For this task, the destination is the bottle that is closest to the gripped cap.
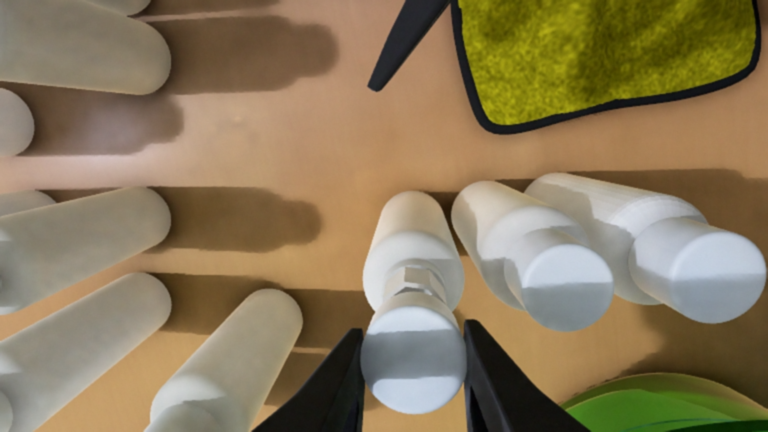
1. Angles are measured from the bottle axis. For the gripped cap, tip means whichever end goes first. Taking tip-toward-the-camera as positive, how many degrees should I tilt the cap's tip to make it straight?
13 degrees
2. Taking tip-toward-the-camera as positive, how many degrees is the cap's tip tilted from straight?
-13 degrees
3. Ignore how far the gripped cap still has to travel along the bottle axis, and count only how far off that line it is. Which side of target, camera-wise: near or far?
Far.
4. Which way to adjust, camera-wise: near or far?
Near.
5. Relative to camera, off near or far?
Far
